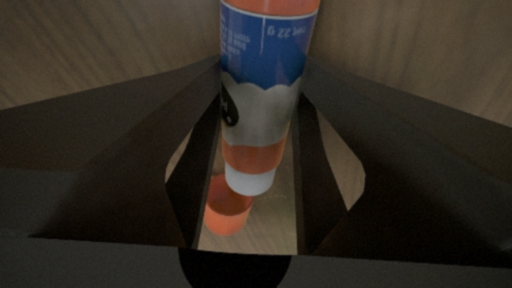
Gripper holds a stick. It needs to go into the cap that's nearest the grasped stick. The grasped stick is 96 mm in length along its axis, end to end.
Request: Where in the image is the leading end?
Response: [249, 175]
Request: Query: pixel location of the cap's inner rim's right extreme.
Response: [252, 197]
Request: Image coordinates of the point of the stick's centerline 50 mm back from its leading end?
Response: [259, 90]
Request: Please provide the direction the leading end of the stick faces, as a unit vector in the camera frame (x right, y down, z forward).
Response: [-0.09, 0.70, 0.71]
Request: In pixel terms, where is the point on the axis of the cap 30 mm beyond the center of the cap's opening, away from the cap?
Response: [235, 156]
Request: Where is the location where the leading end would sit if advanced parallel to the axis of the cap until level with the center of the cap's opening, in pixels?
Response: [245, 192]
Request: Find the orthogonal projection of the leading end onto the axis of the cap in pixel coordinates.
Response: [232, 175]
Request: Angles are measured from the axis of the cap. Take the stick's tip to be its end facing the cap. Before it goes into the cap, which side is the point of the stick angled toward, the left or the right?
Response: It's angled toward the right.
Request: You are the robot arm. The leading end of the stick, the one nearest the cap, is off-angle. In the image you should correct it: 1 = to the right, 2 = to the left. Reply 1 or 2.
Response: 2
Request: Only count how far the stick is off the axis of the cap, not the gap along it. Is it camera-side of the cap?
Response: No.
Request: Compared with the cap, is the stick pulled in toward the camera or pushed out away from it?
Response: Pushed out
